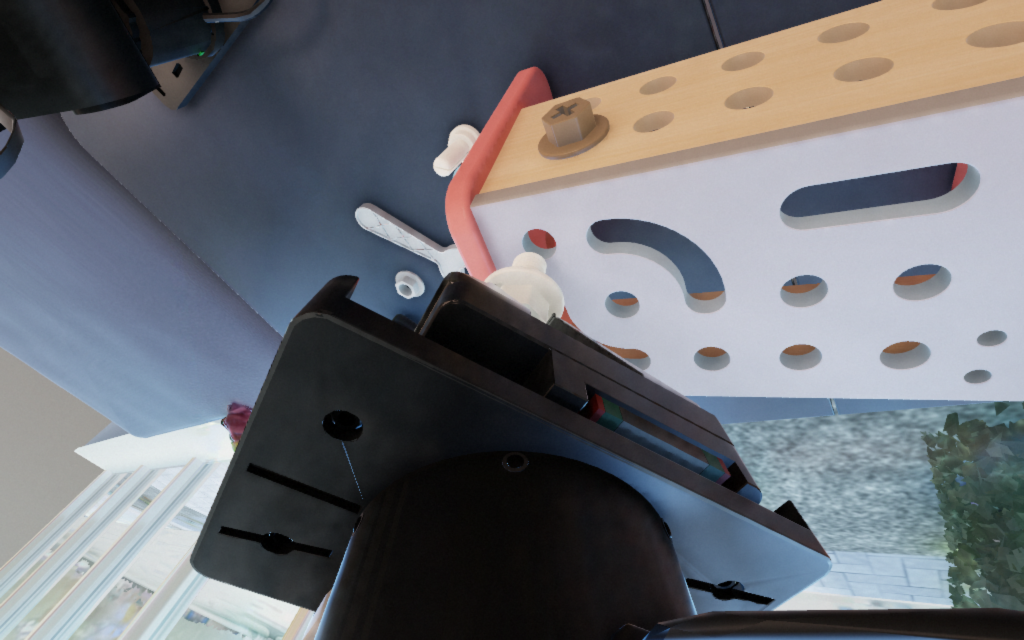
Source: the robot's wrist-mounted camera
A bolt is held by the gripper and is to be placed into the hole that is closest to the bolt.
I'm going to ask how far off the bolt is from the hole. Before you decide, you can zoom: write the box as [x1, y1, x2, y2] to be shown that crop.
[480, 210, 610, 340]
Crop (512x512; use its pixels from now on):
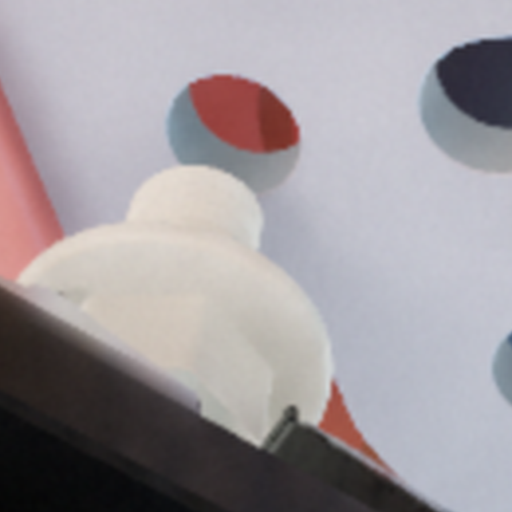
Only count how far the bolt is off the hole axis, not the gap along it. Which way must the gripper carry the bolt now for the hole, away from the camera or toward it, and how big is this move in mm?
Toward the camera, 3 mm.
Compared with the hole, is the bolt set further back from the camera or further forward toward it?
Further back
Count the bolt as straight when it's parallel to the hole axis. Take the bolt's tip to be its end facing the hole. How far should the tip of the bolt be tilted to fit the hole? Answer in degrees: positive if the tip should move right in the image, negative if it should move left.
+8°
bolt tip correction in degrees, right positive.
8
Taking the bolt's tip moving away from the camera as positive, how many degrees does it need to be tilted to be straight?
-3°
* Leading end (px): (202, 208)
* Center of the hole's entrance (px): (232, 136)
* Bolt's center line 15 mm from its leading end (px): (183, 293)
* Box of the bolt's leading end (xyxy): [143, 158, 261, 256]
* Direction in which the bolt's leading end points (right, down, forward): [0.16, -0.67, 0.72]
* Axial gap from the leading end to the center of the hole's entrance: 10 mm
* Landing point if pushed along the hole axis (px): (227, 157)
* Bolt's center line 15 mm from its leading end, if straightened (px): (162, 290)
